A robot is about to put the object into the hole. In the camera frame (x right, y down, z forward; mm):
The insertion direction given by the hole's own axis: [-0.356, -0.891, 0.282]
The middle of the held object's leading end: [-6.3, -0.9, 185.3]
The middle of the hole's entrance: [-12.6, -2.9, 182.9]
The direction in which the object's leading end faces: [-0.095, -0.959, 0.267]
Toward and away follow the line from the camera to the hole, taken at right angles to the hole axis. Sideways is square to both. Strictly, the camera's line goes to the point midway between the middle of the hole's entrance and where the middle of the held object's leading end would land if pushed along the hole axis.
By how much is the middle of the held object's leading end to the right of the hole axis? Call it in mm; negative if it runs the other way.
5.3
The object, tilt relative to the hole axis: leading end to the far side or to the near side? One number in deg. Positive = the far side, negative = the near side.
-1
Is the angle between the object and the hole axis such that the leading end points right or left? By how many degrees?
right, 15 degrees
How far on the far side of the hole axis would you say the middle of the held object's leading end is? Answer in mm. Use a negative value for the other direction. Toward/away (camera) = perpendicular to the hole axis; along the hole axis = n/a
3.3
